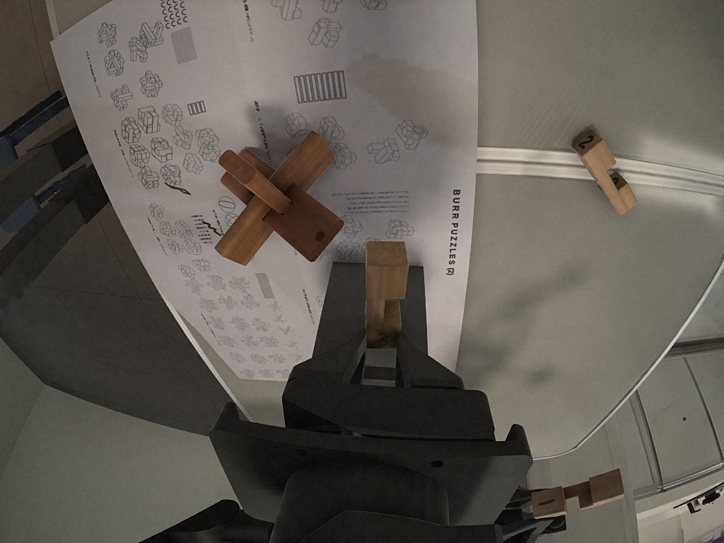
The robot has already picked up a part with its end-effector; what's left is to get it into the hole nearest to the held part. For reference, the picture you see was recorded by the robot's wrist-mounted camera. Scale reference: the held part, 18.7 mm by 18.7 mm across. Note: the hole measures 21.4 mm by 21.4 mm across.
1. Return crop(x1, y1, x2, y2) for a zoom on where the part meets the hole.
crop(310, 230, 500, 420)
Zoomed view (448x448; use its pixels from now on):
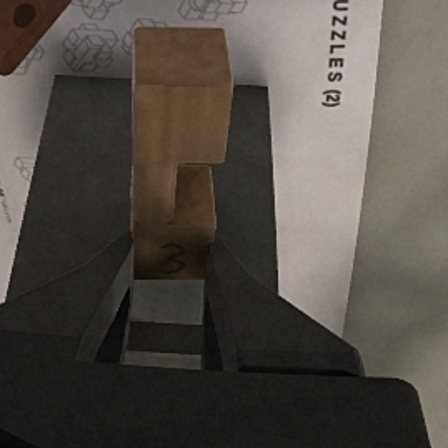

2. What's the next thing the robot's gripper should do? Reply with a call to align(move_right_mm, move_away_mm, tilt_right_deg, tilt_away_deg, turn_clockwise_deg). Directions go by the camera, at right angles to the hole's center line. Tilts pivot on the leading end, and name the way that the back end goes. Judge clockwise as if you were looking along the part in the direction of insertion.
align(-0.4, 0.4, 0, 0, 5)

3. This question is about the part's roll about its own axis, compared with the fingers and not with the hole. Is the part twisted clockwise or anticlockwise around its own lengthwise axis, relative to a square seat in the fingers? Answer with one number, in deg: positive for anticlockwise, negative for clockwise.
6

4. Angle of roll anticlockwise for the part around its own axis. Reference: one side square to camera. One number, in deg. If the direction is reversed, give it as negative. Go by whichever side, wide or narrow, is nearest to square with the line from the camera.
5
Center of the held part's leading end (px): (168, 250)
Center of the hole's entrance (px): (165, 284)
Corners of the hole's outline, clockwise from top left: (127, 249), (207, 254), (205, 321), (120, 316)
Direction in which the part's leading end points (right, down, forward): [0.00, 0.74, 0.67]
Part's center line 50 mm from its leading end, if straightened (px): (177, 99)
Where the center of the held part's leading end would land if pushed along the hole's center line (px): (166, 286)
